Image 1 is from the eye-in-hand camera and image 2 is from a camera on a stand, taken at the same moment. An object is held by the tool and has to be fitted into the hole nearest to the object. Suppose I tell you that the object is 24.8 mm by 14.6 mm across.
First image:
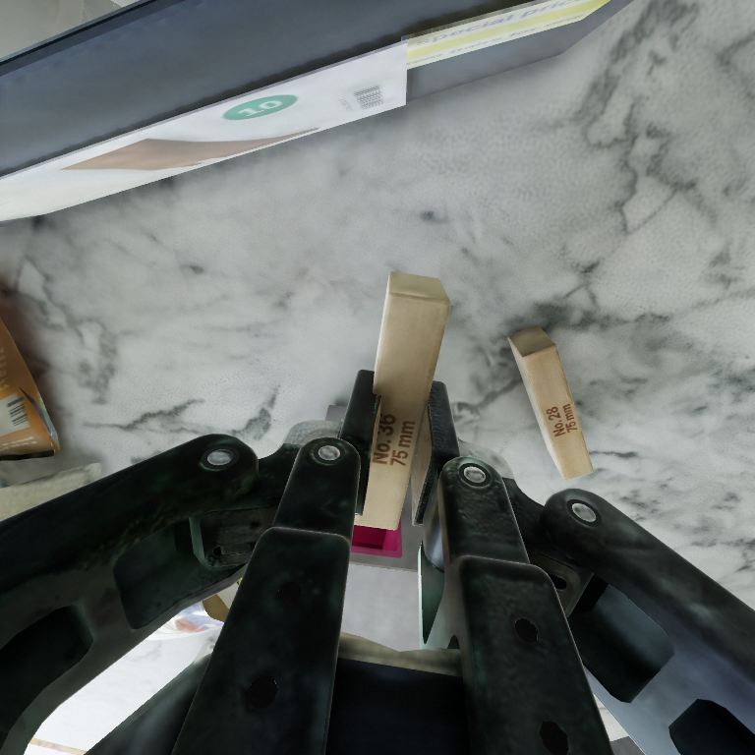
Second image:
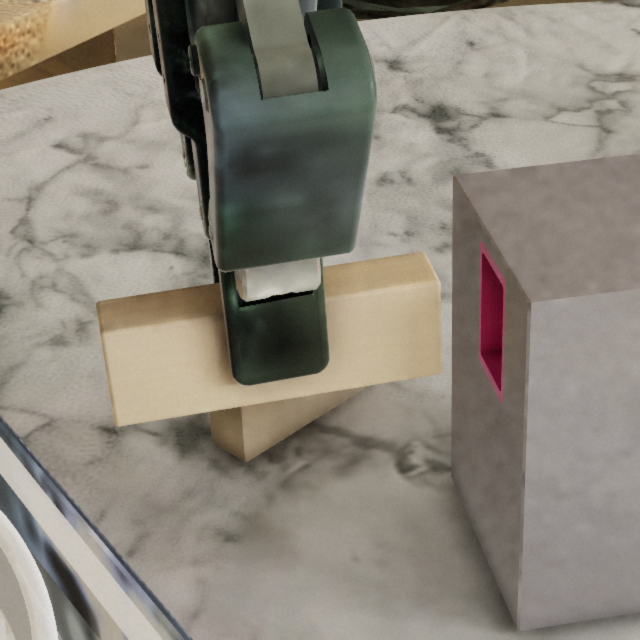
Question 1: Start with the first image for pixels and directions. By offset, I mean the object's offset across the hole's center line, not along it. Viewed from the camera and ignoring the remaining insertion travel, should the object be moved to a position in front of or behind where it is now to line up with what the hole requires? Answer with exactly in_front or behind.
behind

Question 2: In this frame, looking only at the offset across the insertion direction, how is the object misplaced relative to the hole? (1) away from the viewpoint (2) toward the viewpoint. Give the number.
2

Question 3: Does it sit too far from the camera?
No.
